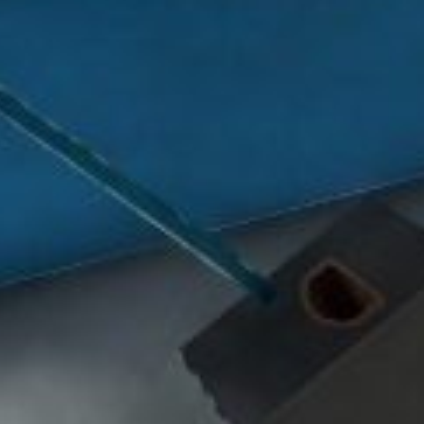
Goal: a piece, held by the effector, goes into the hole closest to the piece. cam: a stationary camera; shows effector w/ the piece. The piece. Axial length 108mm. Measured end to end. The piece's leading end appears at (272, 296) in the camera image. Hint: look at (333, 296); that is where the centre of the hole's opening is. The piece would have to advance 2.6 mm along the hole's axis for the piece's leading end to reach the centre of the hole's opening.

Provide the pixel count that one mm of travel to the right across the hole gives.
7.6
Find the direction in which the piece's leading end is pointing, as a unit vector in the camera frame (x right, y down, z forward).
[0.81, 0.49, 0.33]
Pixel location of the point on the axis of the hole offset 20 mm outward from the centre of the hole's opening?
(251, 181)
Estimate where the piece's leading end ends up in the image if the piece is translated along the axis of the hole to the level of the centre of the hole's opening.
(282, 309)
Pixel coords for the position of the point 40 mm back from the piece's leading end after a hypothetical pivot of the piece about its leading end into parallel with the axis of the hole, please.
(90, 56)
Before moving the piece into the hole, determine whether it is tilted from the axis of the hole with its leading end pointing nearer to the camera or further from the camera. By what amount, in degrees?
Nearer, 8°
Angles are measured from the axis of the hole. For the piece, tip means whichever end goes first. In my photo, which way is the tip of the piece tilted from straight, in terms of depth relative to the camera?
Toward the camera
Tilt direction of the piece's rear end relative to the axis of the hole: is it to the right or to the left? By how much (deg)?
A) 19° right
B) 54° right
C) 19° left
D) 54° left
C
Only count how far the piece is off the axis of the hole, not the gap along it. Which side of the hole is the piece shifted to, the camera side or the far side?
The far side, 5.5 mm.
